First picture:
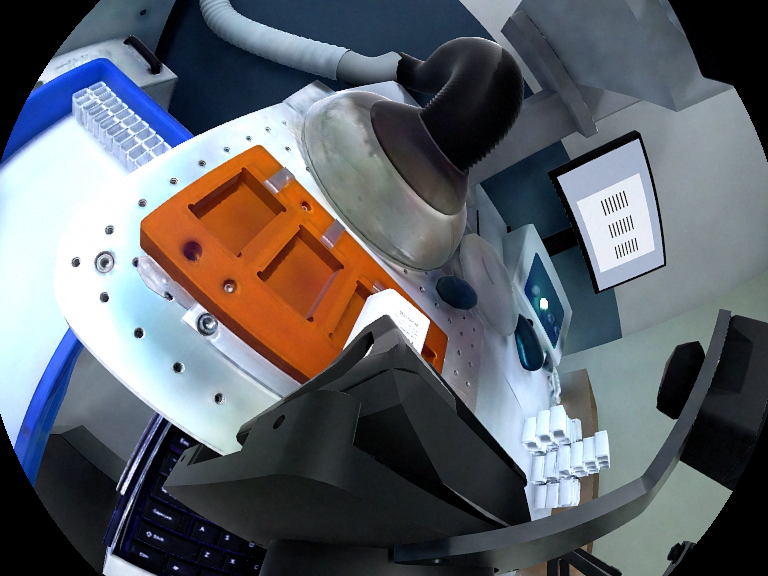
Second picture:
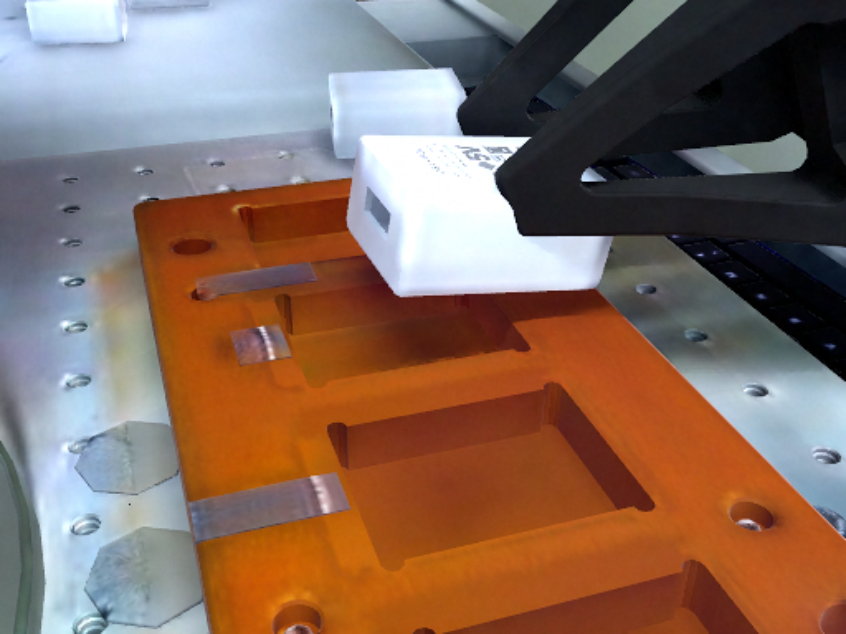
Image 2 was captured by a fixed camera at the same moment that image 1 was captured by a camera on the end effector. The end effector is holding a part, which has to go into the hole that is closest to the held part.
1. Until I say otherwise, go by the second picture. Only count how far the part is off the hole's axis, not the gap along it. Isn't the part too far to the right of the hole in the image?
Yes
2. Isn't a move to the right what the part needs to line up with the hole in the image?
No
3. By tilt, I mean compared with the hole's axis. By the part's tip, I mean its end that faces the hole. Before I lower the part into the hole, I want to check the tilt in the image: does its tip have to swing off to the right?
Yes
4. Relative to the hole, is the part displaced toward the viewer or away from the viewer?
Away from the viewer
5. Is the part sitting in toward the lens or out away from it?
out
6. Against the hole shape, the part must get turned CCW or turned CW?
CW
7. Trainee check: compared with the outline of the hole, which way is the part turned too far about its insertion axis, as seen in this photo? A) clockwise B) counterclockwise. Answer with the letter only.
B
